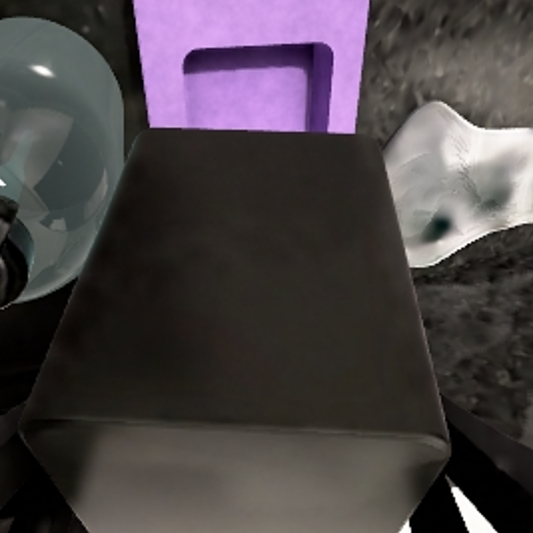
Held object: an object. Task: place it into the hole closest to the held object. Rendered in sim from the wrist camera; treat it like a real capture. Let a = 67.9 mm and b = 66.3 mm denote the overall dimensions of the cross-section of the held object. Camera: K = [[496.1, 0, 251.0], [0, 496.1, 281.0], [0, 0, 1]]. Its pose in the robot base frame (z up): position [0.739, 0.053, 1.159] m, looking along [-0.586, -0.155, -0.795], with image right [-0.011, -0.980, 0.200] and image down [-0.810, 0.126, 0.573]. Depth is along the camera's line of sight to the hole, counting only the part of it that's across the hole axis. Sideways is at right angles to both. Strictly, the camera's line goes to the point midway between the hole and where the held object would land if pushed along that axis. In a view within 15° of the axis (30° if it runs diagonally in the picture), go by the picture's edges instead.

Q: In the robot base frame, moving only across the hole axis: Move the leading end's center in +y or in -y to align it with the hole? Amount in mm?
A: -y, 23 mm
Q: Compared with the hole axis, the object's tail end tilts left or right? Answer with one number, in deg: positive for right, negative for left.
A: -17.8
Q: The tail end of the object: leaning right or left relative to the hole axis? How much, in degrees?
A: Left, 17.8°
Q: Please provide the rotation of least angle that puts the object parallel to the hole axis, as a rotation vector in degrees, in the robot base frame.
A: [15, 11, 0]
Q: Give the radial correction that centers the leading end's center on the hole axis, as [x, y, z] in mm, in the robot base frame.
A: [-0.2, -22.6, 0.0]
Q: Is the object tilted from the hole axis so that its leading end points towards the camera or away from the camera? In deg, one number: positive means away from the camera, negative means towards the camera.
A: -2.9
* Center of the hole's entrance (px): (259, 122)
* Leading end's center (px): (255, 226)
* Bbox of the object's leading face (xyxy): [129, 125, 386, 300]
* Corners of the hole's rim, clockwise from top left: (180, 49), (335, 41), (323, 180), (193, 193)
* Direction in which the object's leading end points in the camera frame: [0.05, -0.72, 0.69]
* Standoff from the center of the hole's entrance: 97 mm
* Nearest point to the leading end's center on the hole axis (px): (324, 219)
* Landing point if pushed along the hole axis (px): (212, 125)
